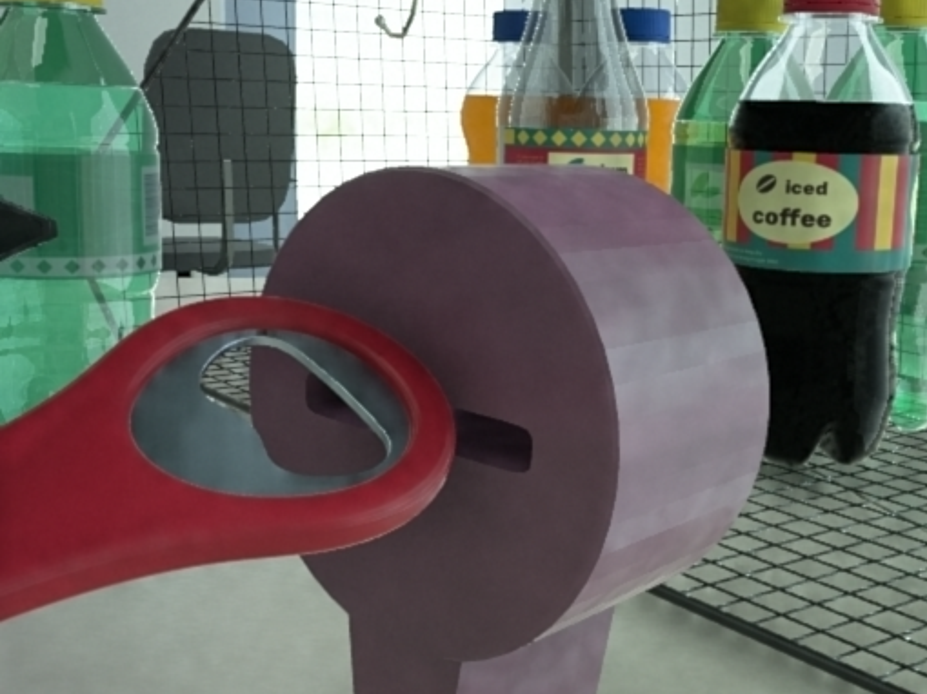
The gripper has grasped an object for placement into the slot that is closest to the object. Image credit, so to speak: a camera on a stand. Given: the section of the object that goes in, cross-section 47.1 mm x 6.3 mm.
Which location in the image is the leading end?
x=410, y=363
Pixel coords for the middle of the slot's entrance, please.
x=411, y=419
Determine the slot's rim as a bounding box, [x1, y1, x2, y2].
[305, 373, 532, 470]
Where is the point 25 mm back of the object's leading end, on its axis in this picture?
x=280, y=415
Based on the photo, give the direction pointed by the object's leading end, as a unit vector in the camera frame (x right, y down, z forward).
[0.63, -0.31, 0.71]
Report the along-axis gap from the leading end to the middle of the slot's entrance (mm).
3.2 mm
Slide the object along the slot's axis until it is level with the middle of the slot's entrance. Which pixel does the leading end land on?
x=425, y=360
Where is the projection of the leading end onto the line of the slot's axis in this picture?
x=397, y=422
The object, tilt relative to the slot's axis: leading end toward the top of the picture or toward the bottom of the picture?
up
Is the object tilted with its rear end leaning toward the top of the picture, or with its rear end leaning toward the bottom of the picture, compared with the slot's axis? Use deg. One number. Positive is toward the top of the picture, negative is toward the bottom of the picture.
-9
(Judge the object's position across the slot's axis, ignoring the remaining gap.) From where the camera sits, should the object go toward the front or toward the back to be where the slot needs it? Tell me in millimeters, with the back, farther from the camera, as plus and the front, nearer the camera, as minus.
+5.4 mm
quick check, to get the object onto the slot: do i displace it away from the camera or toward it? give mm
away from the camera, 5.4 mm
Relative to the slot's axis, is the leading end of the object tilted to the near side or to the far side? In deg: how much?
near side, 6°
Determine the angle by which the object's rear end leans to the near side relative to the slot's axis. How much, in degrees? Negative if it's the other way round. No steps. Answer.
-6
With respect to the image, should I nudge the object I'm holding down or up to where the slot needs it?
down
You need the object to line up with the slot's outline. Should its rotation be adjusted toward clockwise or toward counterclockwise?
It should be adjusted toward counterclockwise.
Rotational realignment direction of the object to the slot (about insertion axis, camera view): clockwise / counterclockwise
counterclockwise
